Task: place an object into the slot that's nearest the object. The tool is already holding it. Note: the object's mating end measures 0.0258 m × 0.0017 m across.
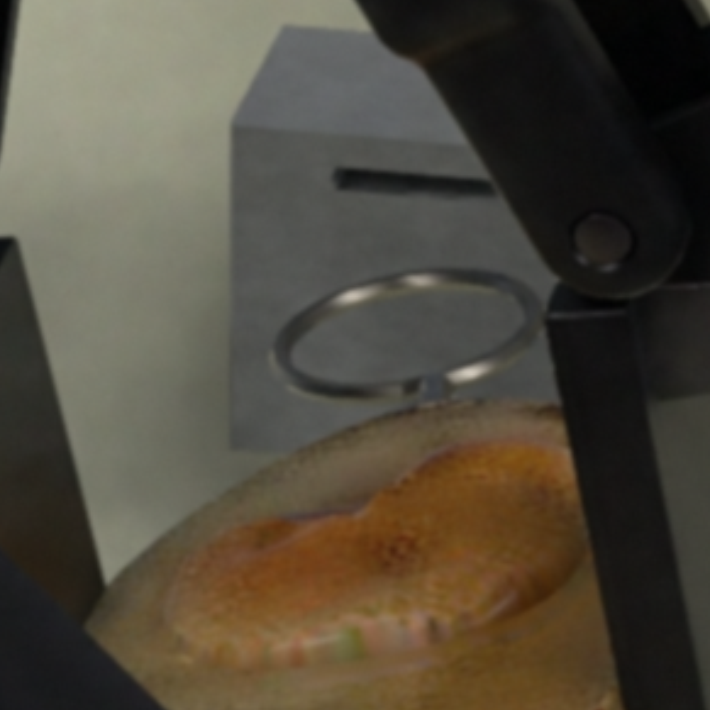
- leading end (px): (430, 275)
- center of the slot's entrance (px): (466, 189)
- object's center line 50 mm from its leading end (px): (334, 521)
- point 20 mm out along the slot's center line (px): (429, 274)
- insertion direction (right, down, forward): [0.27, -0.38, 0.88]
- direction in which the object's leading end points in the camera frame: [0.26, -0.40, 0.88]
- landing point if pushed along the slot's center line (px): (454, 220)
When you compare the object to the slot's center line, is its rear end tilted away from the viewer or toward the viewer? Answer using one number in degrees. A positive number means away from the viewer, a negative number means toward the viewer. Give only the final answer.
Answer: 1
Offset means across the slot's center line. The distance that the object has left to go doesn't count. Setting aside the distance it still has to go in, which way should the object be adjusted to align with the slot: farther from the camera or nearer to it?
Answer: Nearer
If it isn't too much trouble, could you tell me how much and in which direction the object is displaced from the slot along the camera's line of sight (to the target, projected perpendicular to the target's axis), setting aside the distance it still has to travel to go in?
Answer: 4 mm away from the camera
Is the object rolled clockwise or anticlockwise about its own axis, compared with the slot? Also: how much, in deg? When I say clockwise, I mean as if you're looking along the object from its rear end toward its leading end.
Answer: anticlockwise, 11 deg
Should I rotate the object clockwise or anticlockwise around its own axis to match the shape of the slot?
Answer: clockwise
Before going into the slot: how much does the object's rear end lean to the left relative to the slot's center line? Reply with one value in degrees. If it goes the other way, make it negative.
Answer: -1
